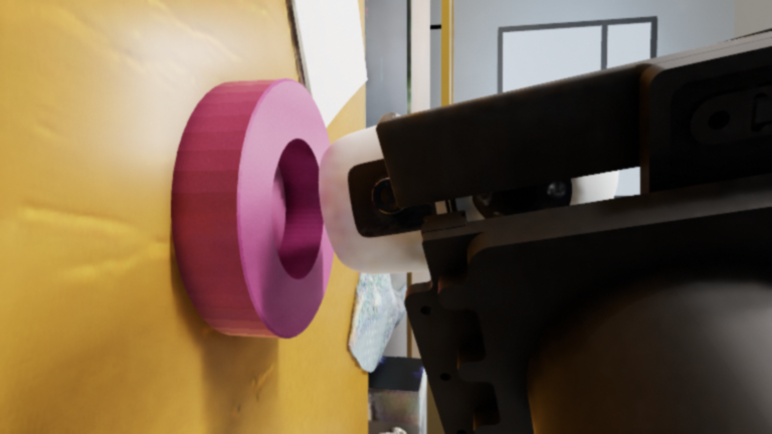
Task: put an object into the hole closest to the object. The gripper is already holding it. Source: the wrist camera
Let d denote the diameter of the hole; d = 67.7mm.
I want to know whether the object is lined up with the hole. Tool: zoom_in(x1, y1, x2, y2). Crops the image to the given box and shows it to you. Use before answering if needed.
zoom_in(200, 60, 490, 350)
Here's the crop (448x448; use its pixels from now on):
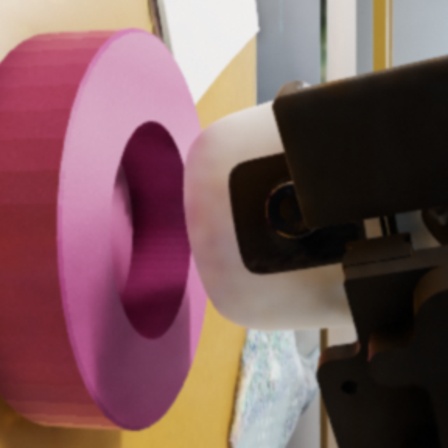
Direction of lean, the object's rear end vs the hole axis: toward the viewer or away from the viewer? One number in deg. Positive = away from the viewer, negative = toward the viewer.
-1
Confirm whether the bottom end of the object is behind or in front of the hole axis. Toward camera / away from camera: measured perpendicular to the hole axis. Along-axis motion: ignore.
In front
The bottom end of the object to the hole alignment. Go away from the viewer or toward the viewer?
Away
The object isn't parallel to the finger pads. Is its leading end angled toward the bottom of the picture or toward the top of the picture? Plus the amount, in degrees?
Up, 1 degree
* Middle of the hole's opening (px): [157, 230]
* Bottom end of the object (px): [215, 229]
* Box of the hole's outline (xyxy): [110, 121, 191, 339]
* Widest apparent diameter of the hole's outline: 218 px
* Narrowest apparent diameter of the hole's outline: 81 px
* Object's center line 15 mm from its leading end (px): [263, 221]
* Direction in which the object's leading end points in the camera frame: [-0.97, 0.17, 0.19]
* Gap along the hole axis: 20.5 mm
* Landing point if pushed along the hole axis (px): [150, 229]
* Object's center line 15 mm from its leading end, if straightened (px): [264, 229]
